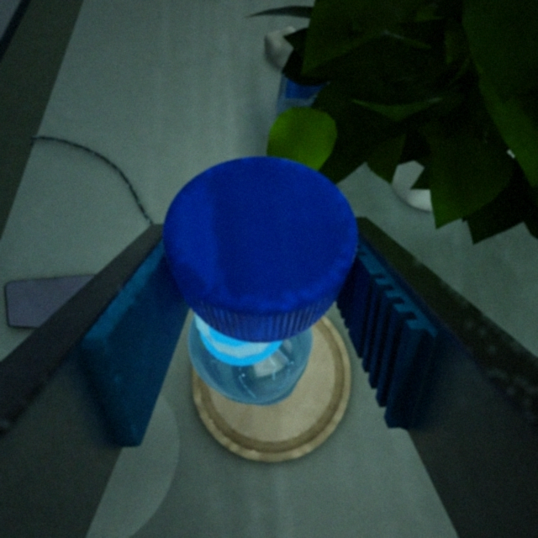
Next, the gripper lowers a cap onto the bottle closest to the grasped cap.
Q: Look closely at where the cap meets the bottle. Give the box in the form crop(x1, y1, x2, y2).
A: crop(170, 150, 450, 430)
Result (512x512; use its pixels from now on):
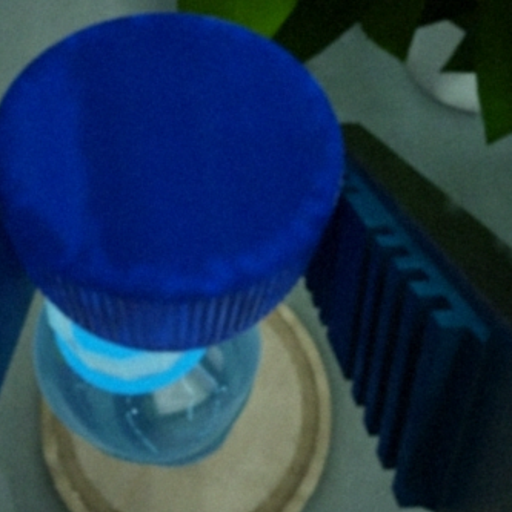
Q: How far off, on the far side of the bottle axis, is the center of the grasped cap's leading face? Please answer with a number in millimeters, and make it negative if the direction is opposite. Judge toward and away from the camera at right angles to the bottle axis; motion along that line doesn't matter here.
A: -8
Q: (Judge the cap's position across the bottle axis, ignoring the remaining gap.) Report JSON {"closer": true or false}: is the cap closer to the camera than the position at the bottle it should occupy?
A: {"closer": true}
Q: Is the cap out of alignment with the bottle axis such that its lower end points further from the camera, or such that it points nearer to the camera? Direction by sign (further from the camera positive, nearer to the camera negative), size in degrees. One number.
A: -3.3
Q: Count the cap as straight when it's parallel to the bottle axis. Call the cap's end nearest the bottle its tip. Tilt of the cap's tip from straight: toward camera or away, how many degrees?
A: Toward, 3.3°
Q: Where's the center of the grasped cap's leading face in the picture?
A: x=166, y=217
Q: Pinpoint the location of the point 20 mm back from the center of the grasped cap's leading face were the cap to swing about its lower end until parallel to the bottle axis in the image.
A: x=154, y=141
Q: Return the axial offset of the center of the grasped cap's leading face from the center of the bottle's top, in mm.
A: 44 mm
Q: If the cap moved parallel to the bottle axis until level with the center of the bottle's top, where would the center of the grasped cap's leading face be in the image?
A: x=180, y=303
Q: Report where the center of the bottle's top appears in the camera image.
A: x=123, y=284
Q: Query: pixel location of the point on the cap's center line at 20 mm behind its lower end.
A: x=166, y=129
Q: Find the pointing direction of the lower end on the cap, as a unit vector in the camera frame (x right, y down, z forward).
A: [-0.02, 0.50, 0.87]
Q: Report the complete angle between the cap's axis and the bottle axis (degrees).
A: 6.1 degrees
